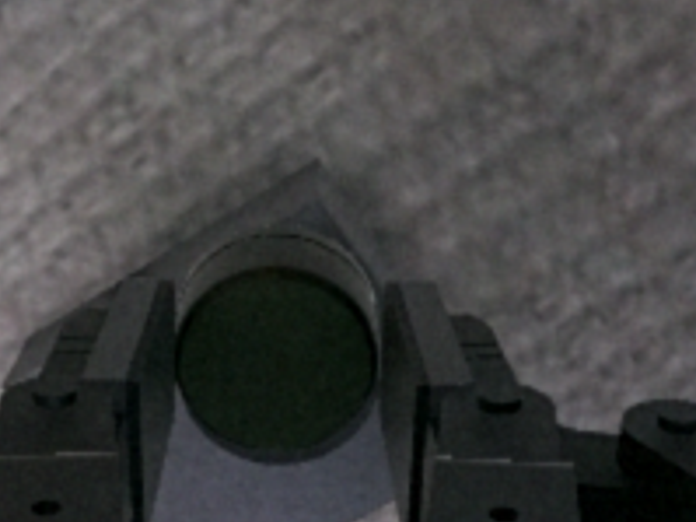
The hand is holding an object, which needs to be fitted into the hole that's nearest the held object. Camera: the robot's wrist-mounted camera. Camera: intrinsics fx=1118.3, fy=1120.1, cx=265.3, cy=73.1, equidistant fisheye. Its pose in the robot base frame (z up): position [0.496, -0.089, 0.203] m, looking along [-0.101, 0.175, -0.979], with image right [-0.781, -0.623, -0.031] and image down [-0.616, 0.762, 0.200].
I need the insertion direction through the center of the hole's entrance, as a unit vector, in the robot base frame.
[0.00, 0.00, -1.00]
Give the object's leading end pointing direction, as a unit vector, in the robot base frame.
[0.00, 0.01, -1.00]
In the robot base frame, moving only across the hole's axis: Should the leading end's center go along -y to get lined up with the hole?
No
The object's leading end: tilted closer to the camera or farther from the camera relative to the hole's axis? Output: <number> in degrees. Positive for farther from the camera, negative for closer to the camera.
0
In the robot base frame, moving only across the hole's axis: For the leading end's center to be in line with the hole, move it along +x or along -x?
-x
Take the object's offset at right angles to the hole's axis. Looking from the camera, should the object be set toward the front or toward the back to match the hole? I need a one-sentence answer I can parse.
It should be set toward the back.
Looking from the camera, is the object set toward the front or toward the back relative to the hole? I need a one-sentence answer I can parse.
It is set toward the front.
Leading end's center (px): [277, 317]
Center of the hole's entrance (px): [278, 380]
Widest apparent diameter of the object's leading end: 198 px
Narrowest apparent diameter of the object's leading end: 179 px
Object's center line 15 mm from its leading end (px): [275, 357]
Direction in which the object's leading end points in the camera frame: [0.02, -0.20, 0.98]
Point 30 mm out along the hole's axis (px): [274, 468]
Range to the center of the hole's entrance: 20.2 cm
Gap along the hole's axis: 15.8 mm
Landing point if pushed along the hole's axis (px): [279, 280]
